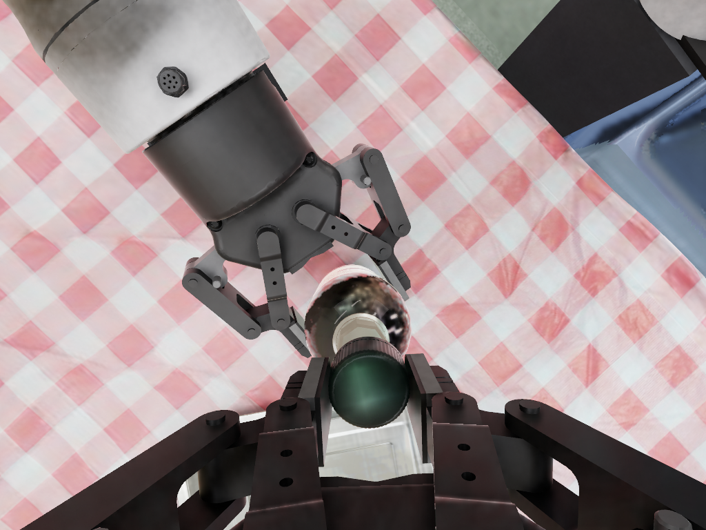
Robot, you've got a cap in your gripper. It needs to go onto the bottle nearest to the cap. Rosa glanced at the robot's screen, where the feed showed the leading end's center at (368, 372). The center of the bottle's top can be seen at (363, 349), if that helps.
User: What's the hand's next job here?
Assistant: Swing the cap's tail end 4° to the right and 4° toward the viewer, pivoting on its leading end. Shift the cap 2.0 mm toward the viewer. Then slide it straight on.
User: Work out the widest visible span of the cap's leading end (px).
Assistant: 75 px
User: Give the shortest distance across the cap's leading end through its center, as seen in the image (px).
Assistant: 71 px
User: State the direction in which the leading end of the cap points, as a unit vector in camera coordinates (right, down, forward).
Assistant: [0.01, -0.12, 0.99]
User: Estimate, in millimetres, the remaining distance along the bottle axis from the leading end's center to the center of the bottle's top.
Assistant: Unclear when looking along the axis: probably 20 to 40 mm. A look from the side would help.
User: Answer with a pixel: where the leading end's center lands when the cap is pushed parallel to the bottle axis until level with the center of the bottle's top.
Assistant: (363, 353)
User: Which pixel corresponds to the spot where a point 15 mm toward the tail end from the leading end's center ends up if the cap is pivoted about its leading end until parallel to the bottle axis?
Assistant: (371, 385)
